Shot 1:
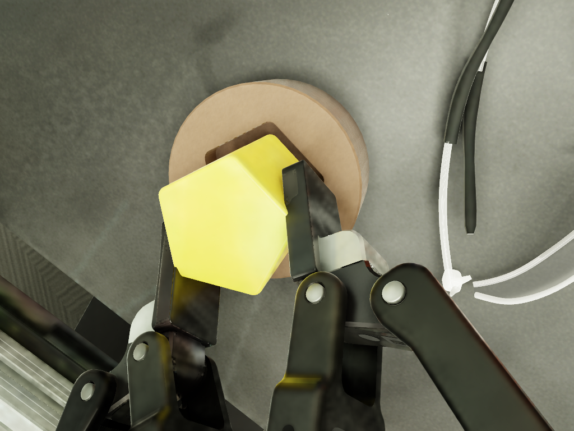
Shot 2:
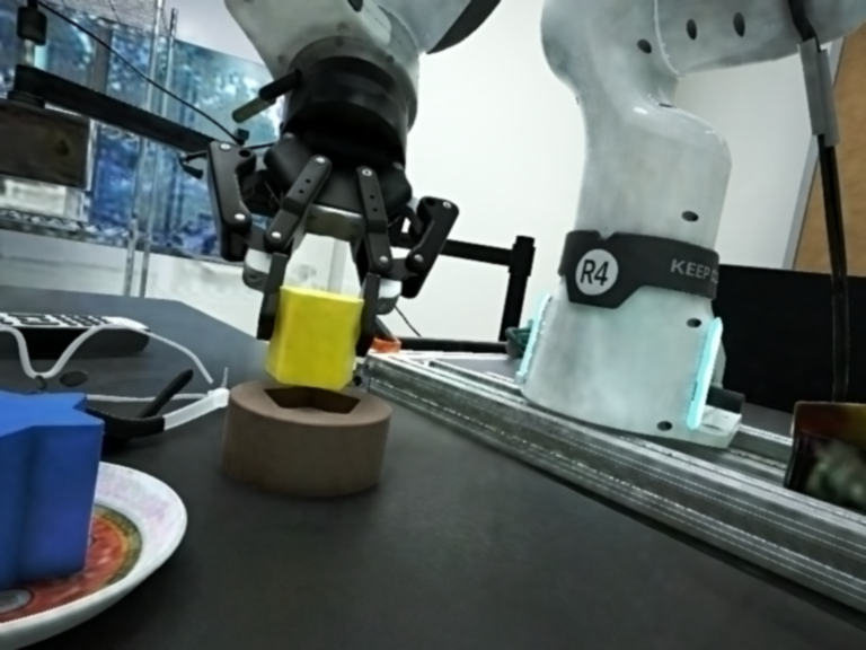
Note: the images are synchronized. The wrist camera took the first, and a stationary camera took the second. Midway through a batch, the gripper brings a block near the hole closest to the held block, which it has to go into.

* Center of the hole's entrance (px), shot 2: x=313, y=398
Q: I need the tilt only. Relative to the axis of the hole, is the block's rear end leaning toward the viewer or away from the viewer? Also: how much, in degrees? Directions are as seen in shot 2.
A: 0 degrees
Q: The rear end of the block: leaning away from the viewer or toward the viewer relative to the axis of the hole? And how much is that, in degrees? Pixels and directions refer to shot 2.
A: 0 degrees
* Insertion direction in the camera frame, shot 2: [-0.17, 0.98, 0.09]
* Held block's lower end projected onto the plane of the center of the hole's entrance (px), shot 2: x=306, y=396
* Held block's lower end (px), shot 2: x=309, y=377
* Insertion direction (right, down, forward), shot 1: [0.24, -0.28, 0.93]
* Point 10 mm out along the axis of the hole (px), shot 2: x=316, y=377
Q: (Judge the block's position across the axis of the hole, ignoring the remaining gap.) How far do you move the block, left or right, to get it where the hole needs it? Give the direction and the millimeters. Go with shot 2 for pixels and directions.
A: 3.4 mm right
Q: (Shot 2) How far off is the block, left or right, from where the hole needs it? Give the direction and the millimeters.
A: 3.4 mm left
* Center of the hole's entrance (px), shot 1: x=260, y=186
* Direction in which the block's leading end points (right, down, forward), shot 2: [-0.18, 0.98, 0.09]
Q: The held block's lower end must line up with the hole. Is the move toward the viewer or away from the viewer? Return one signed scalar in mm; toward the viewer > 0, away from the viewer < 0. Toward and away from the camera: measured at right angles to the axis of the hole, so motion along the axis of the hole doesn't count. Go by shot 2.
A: 1.9
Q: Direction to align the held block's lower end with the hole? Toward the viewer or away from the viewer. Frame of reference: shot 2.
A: Toward
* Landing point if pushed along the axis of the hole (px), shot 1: x=270, y=187
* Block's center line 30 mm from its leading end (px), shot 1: x=234, y=219
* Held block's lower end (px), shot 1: x=263, y=193
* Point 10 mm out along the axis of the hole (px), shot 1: x=252, y=192
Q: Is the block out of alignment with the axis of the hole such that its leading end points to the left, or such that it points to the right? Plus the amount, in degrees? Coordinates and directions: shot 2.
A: Left, 1 degree
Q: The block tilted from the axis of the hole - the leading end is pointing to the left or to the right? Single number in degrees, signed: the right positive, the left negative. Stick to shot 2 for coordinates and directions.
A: -1
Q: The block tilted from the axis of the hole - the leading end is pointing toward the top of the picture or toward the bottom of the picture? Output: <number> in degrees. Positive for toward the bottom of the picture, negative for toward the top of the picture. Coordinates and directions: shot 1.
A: -1
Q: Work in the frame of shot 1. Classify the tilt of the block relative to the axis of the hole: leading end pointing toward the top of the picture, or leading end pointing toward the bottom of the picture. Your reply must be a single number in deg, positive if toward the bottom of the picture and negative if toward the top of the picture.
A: -1
